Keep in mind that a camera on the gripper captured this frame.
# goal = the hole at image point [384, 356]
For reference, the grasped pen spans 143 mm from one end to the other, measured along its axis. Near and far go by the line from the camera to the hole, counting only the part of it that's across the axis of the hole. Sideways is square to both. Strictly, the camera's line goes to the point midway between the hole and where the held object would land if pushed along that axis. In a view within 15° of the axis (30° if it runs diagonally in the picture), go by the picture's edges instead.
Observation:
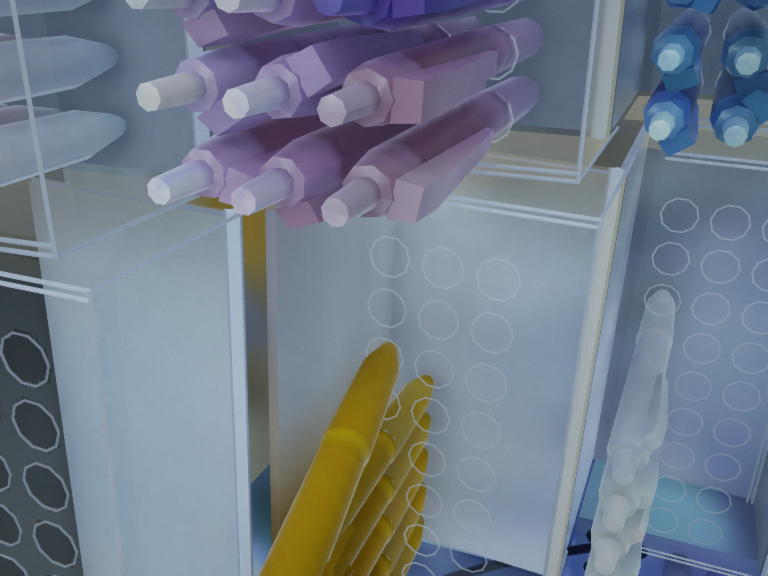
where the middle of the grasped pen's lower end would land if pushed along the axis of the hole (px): [394, 341]
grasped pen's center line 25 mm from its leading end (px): [371, 391]
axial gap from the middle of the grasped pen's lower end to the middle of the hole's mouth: 0.0027 m
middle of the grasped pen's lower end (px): [391, 345]
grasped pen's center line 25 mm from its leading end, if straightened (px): [357, 383]
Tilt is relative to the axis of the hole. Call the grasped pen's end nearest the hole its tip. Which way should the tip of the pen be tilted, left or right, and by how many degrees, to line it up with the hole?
Right, 10 degrees
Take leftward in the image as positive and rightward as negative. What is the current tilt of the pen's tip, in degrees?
10°
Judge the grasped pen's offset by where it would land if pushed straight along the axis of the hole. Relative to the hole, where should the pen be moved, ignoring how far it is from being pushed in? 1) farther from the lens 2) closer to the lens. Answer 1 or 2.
1
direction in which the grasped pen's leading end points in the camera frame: [0.22, -0.45, 0.87]
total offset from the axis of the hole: 0.0064 m
